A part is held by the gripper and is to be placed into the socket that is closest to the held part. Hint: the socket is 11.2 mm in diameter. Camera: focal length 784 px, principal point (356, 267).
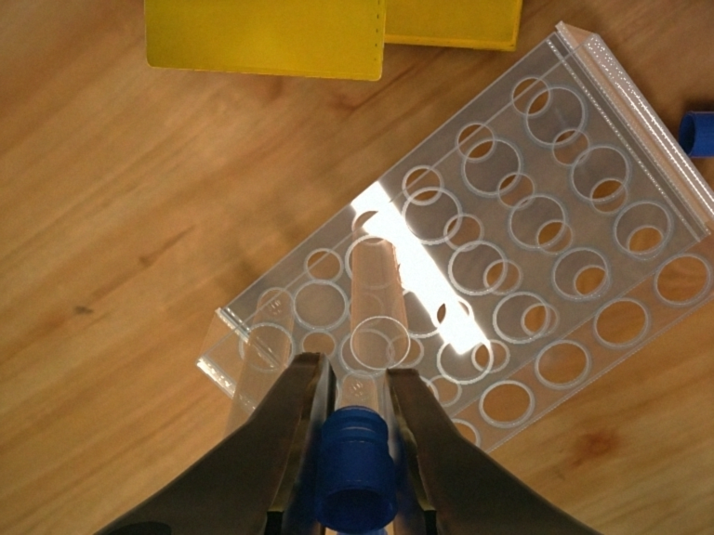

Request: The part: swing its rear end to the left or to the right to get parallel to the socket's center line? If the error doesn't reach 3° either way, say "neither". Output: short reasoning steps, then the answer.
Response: Leading end at (355, 423)
10 mm back along its center line: (355, 473)
If it were straight, that would be at (354, 459)
The difference has a component of 0.1 px to the right
At about 6.4 px/mm, that's 0.1 / 6.4 = 0.0 mm
Its rear end leans asin(0.0 / 10) = 0° that way
=> neither
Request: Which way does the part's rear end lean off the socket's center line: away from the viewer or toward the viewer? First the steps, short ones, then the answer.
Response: If it were straight, the part would be seen about 33° from end-on
It's seen about 51° from end-on
Its rear end leans 51 - 33 = 18° away from the viewer, so its leading end points toward the viewer
=> away
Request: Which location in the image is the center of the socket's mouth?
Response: (380, 343)
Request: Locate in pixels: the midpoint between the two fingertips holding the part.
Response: (355, 355)
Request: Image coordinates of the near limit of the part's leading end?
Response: (354, 401)
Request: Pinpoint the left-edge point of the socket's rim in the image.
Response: (351, 343)
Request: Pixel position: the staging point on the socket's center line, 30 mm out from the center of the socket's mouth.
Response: (384, 428)
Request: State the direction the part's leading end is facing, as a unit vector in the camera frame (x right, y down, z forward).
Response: [0.00, -0.64, 0.77]
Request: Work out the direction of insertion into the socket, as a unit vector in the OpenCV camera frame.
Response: [0.01, -0.38, 0.93]
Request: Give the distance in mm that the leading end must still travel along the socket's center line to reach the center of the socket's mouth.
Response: 28.3 mm
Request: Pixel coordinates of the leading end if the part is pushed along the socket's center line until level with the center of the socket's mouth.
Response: (356, 343)
